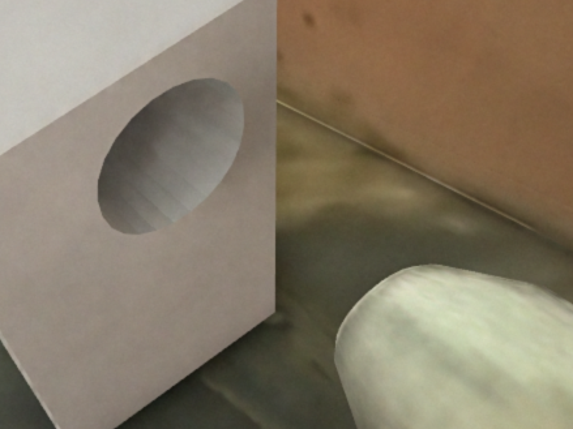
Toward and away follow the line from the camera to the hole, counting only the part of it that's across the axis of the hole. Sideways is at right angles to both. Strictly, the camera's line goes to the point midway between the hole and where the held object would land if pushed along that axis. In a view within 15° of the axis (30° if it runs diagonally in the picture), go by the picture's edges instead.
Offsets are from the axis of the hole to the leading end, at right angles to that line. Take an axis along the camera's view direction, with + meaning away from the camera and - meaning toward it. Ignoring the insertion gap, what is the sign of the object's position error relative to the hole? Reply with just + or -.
-
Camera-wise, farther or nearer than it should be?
Nearer
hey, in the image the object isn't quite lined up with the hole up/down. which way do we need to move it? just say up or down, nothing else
down
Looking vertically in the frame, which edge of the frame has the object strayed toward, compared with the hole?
The top edge
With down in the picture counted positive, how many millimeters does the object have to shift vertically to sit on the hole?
1.0 mm
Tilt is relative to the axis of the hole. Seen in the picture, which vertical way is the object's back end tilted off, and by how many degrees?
Down, 2°
